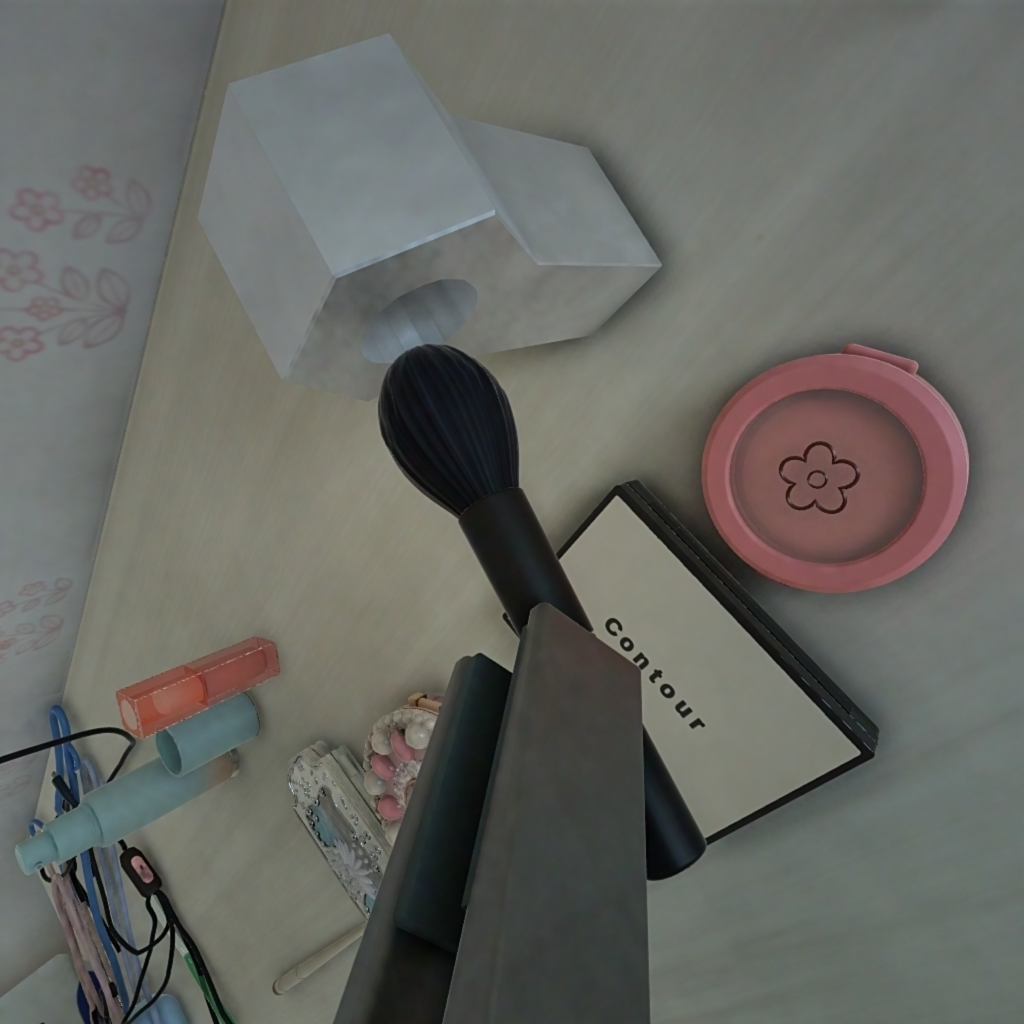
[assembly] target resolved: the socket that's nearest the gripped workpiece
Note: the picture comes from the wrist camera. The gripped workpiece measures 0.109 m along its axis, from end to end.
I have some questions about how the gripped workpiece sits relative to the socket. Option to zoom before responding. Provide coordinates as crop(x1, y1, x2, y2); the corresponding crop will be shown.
crop(140, 220, 650, 730)
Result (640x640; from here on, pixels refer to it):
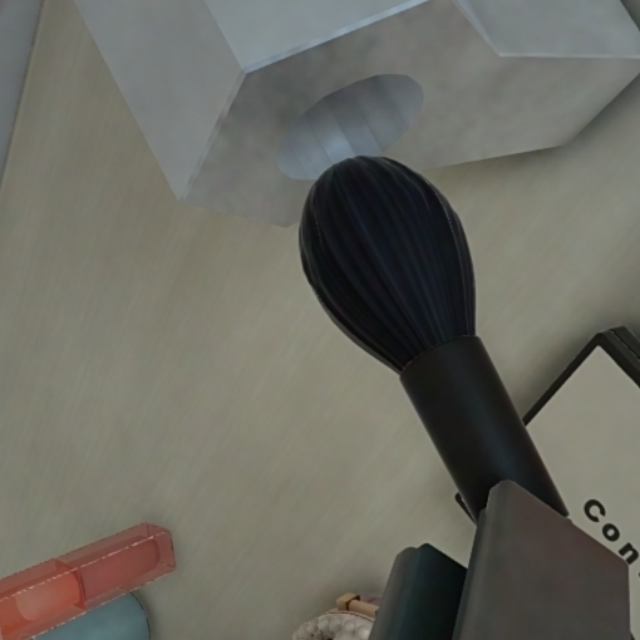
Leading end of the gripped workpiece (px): (342, 173)
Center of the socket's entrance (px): (352, 130)
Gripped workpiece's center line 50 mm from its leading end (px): (473, 424)
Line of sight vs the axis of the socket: 64 degrees
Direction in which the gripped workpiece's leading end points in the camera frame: [-0.45, -0.85, 0.28]
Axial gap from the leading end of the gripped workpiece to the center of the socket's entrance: 0.0049 m
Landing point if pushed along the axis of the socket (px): (329, 149)
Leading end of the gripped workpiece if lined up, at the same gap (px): (365, 154)

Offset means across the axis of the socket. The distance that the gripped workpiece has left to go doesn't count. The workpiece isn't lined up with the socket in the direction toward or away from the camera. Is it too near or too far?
Too far

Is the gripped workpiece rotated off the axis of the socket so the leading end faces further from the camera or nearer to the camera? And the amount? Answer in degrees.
Further, 8 degrees

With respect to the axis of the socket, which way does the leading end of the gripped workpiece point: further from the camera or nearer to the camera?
Further

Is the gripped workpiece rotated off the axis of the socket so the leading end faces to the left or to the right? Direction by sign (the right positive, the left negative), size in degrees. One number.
+1

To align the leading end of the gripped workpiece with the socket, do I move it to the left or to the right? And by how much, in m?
Right, 0.0050 m

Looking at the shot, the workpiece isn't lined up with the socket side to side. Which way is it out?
Left
